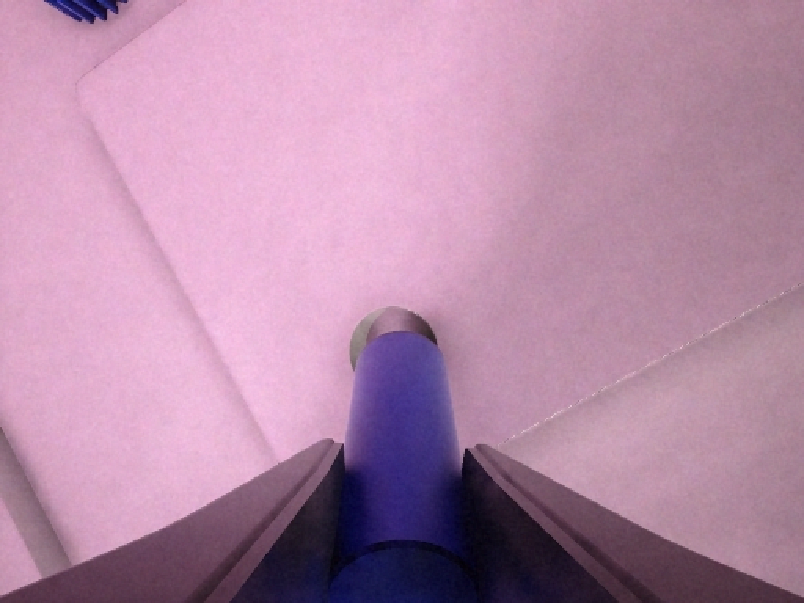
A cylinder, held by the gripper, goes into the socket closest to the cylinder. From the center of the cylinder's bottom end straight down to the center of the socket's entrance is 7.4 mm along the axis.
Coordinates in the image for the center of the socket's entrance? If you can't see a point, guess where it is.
(393, 352)

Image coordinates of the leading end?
(401, 370)

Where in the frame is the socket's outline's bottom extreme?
(393, 397)

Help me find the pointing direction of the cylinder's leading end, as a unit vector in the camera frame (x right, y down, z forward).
[-0.01, -0.36, 0.93]

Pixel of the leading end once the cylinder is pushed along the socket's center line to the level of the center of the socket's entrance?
(407, 365)

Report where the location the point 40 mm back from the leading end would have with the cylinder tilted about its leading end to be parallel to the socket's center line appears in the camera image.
(337, 420)

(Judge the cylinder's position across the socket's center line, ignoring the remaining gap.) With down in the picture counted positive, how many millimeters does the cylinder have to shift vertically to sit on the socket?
-2.5 mm

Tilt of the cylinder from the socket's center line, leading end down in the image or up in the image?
Up

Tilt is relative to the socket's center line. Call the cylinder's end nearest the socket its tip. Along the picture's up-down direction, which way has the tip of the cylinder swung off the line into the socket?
Upward

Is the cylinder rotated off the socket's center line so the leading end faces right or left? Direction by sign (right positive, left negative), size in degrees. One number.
-9.5
